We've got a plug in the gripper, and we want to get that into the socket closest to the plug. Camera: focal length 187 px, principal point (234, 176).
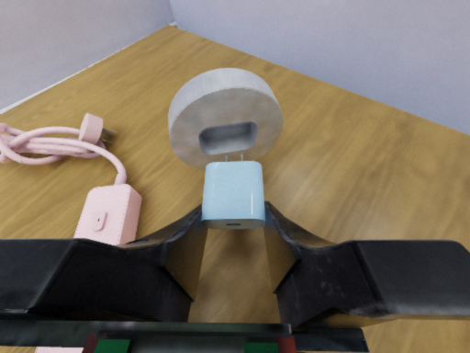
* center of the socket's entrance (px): (229, 139)
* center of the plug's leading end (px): (234, 154)
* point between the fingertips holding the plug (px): (234, 199)
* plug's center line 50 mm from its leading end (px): (233, 212)
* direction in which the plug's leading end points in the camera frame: [0.01, -0.88, 0.48]
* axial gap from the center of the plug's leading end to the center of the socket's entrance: 10.2 mm
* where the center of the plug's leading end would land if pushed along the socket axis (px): (231, 145)
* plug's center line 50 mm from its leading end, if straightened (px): (249, 209)

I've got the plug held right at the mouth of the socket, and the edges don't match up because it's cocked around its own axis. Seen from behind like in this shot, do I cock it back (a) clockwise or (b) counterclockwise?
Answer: a

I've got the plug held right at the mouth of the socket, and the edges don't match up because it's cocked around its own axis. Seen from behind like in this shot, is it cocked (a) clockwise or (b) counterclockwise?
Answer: b

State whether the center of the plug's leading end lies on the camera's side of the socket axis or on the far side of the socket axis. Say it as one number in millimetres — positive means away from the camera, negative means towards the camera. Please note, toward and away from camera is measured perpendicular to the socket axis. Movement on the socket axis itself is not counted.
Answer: 7.7

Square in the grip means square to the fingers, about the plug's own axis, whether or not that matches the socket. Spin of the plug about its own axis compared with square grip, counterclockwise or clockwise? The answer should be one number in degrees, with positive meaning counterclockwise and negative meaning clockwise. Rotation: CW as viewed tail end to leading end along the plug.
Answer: 2

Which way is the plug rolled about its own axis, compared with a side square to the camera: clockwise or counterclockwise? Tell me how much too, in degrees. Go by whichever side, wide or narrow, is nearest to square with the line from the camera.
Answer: counterclockwise, 5 degrees
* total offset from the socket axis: 7.7 mm
